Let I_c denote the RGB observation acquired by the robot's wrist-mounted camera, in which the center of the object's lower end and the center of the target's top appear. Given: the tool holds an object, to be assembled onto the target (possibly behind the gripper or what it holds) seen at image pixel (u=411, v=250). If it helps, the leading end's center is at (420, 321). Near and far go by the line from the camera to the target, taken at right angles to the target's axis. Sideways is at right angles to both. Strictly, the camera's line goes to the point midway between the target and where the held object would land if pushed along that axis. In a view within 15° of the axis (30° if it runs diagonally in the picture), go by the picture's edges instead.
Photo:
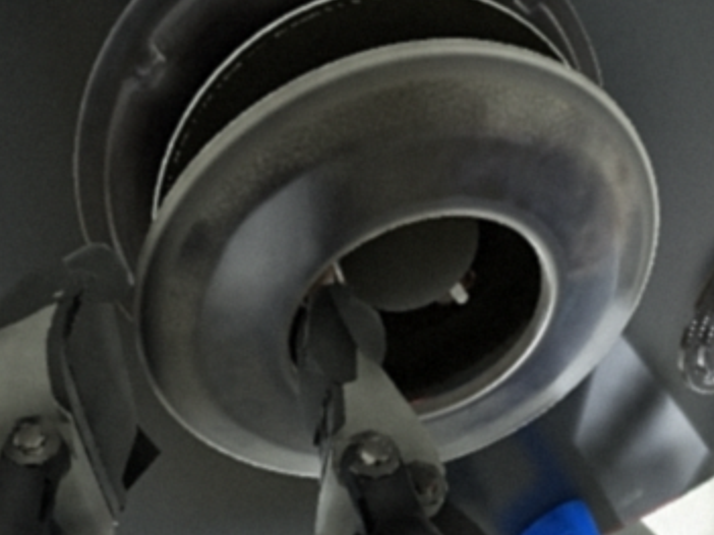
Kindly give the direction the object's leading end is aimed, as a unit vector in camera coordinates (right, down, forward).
[-0.05, -0.65, 0.76]
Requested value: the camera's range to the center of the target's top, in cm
15.0 cm
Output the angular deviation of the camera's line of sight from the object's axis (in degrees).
48°
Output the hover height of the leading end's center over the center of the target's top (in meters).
0.0203 m
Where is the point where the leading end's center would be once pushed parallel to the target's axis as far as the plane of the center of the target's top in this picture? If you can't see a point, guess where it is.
(395, 276)
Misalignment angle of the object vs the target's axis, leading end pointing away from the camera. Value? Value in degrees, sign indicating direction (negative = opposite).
-4
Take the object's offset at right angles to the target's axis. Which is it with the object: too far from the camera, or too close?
Too far from the camera, 4.5 mm.
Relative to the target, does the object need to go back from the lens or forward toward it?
Forward toward the lens, 4.5 mm.
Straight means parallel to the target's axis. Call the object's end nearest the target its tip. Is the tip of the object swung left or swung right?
It's swung right.
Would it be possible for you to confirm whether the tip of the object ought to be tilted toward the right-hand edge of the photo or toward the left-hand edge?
It ought to be tilted toward the left-hand edge.
